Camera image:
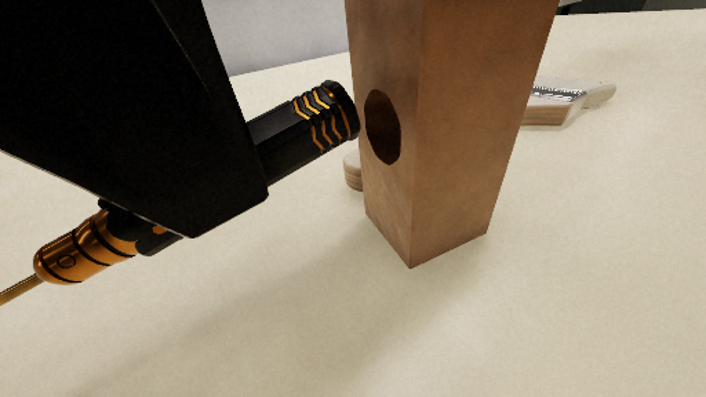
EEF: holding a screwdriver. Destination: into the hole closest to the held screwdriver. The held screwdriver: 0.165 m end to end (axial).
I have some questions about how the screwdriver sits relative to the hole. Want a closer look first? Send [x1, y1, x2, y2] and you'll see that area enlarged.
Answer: [190, 0, 450, 260]
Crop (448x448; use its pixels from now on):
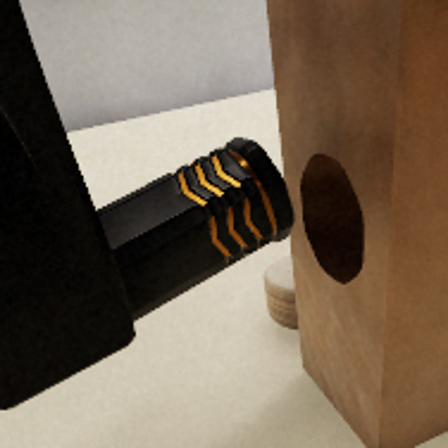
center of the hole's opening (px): (329, 221)
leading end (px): (266, 187)
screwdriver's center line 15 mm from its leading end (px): (196, 225)
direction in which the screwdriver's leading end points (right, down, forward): [0.81, -0.54, 0.23]
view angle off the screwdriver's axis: 68°
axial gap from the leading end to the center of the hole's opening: 8.7 mm
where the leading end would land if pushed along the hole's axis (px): (308, 177)
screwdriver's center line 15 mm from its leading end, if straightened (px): (187, 206)

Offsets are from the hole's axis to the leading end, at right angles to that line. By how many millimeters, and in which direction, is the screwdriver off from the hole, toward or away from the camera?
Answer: 4.6 mm away from the camera

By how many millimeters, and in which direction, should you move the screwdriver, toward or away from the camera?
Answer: 4.6 mm toward the camera
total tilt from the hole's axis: 14°
